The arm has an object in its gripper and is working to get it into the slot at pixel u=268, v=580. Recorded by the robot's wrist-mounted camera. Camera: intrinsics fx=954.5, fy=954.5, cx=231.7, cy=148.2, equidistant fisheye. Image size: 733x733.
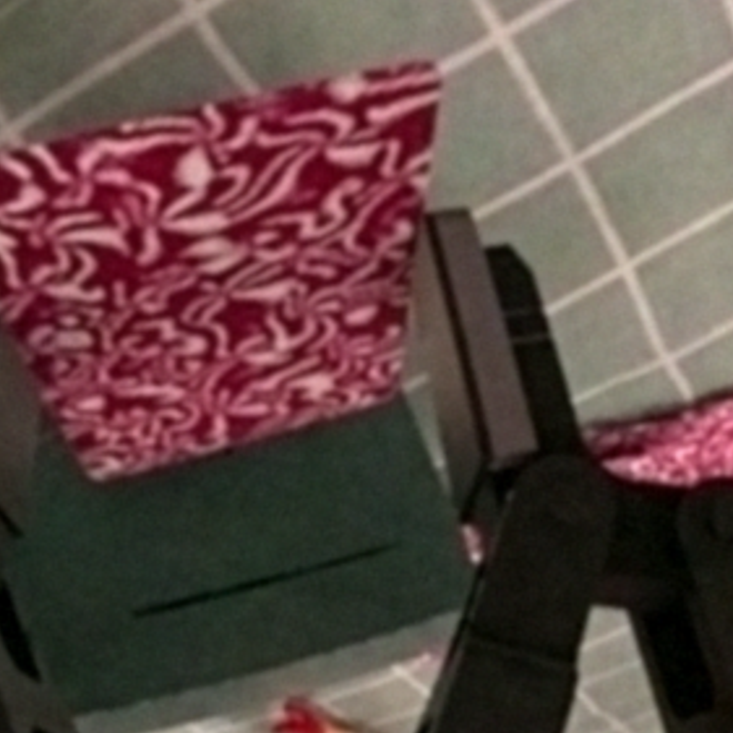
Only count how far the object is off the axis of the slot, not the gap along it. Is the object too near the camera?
No
